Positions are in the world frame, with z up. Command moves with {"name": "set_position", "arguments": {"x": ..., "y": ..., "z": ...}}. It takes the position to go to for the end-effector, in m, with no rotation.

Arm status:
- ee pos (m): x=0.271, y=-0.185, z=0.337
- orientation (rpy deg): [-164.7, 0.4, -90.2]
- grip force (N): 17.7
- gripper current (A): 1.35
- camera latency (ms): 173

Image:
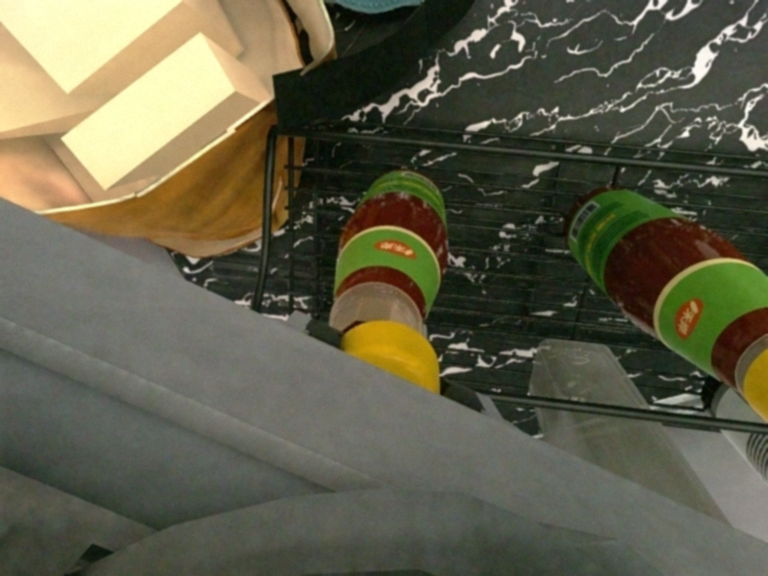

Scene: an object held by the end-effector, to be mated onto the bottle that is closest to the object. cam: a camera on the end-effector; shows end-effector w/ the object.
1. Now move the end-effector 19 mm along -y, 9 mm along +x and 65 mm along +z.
{"name": "set_position", "arguments": {"x": 0.280, "y": -0.204, "z": 0.402}}
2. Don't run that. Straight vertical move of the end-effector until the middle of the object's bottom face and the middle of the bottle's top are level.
{"name": "set_position", "arguments": {"x": 0.271, "y": -0.185, "z": 0.334}}
